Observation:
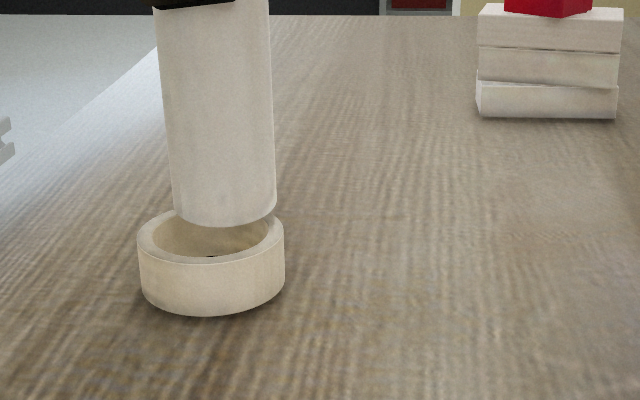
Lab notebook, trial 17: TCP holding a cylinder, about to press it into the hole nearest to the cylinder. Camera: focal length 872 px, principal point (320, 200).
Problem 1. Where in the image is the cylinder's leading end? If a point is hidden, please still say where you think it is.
(225, 202)
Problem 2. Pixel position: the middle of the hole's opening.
(210, 231)
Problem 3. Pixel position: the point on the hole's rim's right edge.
(268, 227)
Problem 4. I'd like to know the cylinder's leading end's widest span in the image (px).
103
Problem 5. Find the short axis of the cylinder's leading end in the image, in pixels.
48
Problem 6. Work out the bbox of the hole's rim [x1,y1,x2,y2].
[152, 208, 268, 256]
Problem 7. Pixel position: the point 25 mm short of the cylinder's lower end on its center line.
(219, 122)
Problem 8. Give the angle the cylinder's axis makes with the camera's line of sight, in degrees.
62
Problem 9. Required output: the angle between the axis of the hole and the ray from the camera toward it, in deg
66
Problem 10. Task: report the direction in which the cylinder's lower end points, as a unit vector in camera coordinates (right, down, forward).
[0.01, 0.88, 0.47]
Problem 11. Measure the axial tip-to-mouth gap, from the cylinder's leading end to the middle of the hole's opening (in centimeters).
0.51
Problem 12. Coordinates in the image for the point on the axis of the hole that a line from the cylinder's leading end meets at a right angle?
(209, 214)
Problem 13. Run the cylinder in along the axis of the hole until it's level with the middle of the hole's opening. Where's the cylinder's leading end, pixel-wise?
(226, 218)
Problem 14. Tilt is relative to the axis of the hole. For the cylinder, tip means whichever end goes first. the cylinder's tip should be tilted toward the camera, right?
yes
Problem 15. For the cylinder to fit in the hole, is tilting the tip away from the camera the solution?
No
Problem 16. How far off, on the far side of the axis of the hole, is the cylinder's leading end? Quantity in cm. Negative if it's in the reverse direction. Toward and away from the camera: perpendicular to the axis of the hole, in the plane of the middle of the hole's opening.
0.79
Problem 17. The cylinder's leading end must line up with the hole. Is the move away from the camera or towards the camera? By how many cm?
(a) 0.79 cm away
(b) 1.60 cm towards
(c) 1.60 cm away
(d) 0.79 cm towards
d
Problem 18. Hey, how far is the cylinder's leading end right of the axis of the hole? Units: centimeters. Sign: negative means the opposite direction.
0.48
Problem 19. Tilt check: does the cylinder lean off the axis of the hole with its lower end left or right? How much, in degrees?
1° right
